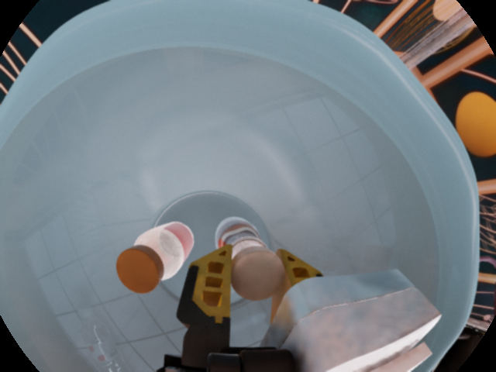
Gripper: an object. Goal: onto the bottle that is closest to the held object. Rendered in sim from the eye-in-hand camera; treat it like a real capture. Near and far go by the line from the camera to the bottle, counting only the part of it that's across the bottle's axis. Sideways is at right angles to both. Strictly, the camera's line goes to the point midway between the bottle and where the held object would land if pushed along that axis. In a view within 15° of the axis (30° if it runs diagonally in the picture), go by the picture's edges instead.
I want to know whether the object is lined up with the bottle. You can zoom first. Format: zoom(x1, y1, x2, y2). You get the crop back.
zoom(200, 210, 300, 310)
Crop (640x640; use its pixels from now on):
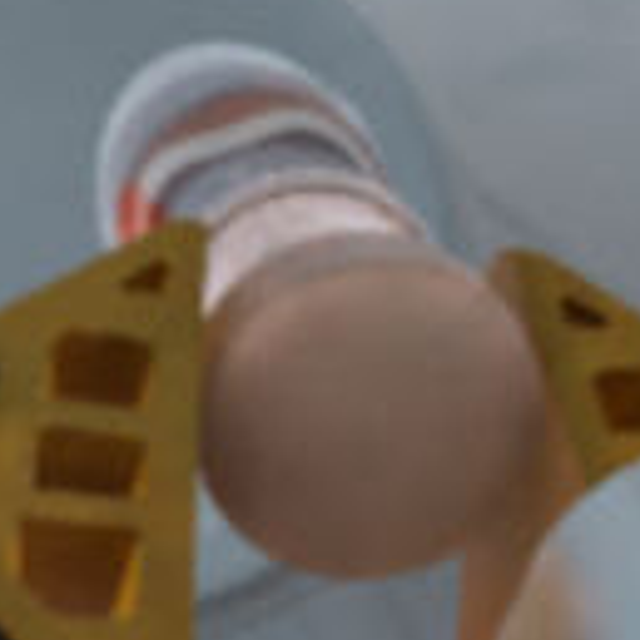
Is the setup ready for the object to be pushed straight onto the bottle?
Yes. It's lined up and straight, so push it straight on.
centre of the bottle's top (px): (327, 344)
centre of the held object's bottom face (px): (354, 388)
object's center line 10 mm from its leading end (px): (370, 419)
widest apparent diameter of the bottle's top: 275 px
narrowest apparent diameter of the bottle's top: 252 px
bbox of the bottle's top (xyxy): [190, 212, 460, 468]
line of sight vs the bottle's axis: 20°
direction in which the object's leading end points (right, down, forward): [-0.13, 0.09, 0.99]
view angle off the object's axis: 22°
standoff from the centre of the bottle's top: 18.0 mm
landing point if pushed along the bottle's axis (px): (327, 342)
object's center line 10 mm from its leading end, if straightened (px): (372, 418)
